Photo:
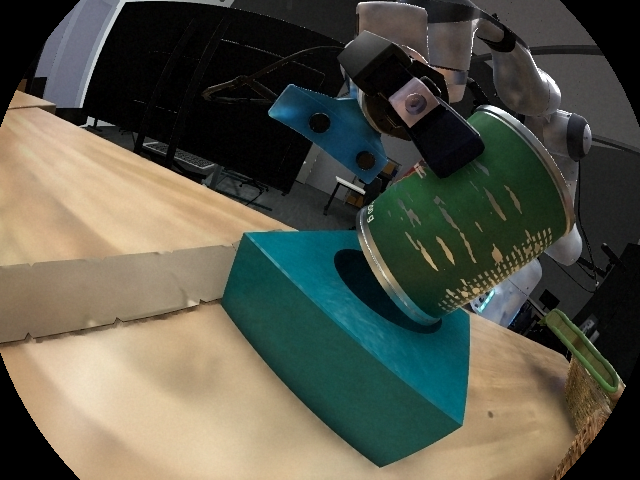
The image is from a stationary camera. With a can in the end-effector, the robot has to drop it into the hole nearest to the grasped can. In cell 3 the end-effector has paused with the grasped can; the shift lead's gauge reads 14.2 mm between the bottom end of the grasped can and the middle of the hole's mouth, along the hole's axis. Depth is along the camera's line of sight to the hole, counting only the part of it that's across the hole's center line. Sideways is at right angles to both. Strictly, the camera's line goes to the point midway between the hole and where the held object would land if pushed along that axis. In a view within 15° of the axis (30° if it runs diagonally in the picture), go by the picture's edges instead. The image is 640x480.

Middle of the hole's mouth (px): (391, 286)
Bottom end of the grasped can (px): (402, 263)
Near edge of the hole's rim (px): (373, 311)
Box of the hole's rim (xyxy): [334, 249, 441, 333]
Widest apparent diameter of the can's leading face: 135 px
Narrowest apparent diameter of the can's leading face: 48 px
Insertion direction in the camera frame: [-0.44, 0.83, 0.34]
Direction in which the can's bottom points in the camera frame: [-0.63, 0.56, 0.53]
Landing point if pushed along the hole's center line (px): (387, 285)
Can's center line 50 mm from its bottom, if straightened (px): (454, 175)
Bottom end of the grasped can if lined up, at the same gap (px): (406, 264)

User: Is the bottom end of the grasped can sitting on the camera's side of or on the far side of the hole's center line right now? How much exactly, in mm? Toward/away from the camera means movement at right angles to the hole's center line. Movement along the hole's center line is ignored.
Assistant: Camera's side, 2.9 mm

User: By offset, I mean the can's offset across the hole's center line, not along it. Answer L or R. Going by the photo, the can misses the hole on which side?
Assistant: L

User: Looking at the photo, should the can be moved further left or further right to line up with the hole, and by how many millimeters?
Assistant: Further right, 2.1 mm

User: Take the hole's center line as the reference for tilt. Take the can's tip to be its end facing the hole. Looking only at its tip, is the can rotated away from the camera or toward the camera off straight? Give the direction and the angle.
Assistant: Away from the camera, 6°

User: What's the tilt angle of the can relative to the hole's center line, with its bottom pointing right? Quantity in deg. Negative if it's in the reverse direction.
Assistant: -21

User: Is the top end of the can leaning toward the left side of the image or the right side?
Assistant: Right side
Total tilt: 22°
